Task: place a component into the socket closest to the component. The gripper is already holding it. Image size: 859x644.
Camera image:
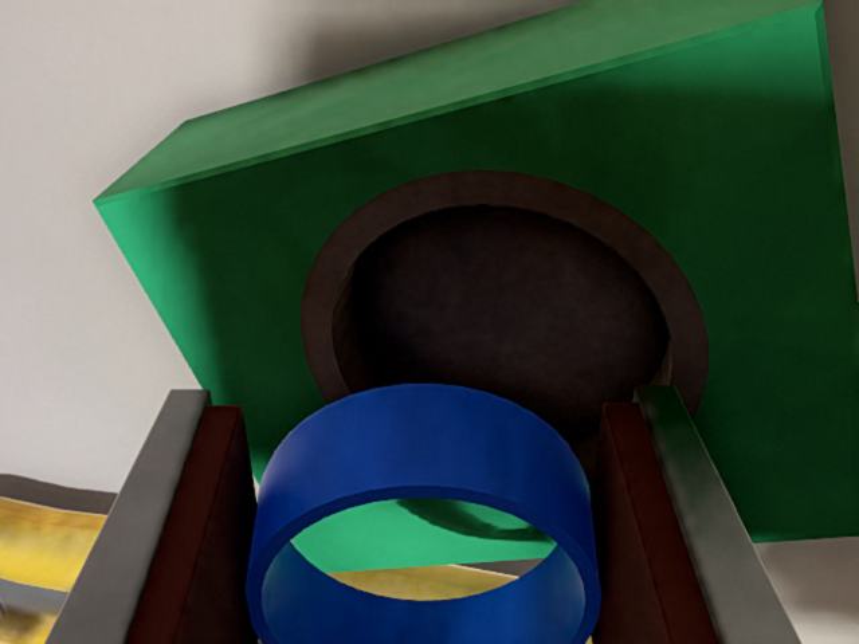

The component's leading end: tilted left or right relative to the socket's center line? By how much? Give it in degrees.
left, 12°

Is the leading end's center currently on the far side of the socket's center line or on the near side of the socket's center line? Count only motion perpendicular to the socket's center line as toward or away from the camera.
far side
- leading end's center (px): [424, 507]
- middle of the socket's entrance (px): [495, 358]
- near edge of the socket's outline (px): [538, 211]
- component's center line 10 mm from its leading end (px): [423, 589]
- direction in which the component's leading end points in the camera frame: [0.01, -0.58, 0.81]
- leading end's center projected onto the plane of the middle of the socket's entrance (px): [447, 432]
